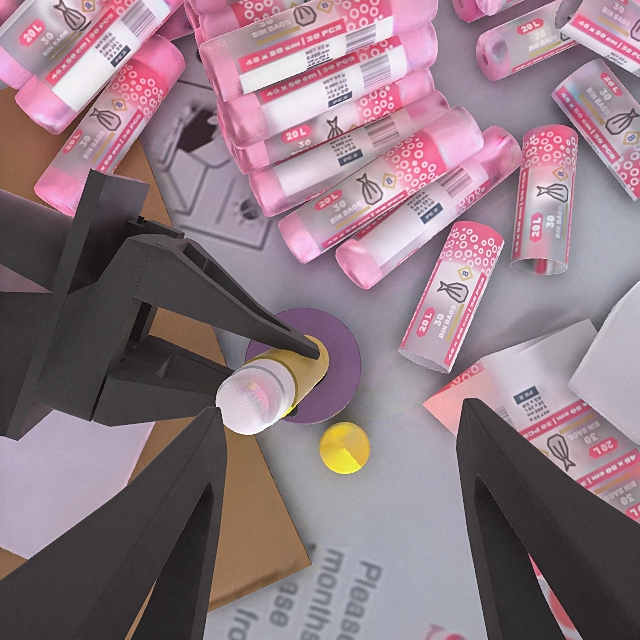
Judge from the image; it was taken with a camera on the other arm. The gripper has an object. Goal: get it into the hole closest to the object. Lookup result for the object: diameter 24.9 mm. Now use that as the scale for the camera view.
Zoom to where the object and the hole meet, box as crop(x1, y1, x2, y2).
crop(230, 260, 390, 420)
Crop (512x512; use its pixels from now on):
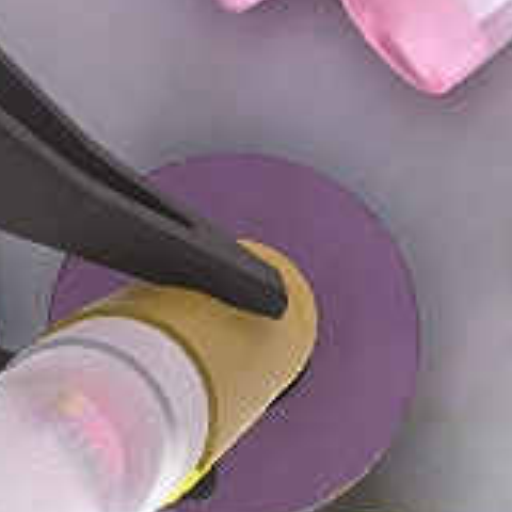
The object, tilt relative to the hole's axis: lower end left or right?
right
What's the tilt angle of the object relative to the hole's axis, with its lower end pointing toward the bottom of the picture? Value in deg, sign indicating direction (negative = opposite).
-15.8
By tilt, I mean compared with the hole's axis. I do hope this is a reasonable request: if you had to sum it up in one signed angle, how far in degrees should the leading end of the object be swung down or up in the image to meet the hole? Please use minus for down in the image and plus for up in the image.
-15.8°
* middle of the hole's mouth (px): (232, 334)
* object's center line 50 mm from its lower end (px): (154, 381)
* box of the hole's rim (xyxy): [151, 255, 313, 415]
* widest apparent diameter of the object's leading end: 161 px
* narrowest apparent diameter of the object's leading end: 152 px
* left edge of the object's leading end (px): (160, 316)
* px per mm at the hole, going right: 6.1
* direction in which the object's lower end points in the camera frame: [0.19, -0.09, 0.98]
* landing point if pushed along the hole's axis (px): (244, 331)
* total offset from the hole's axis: 2.1 mm
